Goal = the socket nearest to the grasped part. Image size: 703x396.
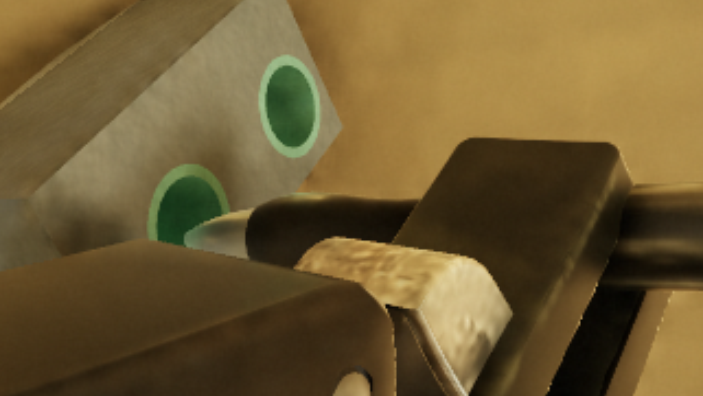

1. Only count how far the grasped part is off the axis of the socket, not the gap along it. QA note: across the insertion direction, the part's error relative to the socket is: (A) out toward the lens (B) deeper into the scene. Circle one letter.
A

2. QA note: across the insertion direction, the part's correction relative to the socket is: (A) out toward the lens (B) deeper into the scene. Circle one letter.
B

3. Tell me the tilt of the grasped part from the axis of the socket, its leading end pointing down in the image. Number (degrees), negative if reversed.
0.8

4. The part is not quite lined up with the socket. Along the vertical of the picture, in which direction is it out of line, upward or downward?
Downward

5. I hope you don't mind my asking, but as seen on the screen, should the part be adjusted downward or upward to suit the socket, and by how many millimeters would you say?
Upward, 2 mm

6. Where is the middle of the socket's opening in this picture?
[191, 225]

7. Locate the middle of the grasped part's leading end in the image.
[187, 239]

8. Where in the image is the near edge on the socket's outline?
[156, 224]

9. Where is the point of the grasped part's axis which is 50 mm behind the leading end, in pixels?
[466, 237]

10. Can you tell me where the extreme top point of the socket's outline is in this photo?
[192, 175]

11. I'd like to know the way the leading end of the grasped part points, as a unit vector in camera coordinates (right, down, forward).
[-0.77, 0.17, 0.62]

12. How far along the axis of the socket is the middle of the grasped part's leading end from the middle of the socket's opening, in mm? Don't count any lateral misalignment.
6 mm

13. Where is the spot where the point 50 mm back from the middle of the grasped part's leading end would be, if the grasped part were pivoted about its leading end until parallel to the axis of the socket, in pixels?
[466, 242]

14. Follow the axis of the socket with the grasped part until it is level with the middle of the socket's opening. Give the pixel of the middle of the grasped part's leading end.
[162, 239]

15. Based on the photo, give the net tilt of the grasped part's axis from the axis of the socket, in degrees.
0.8°
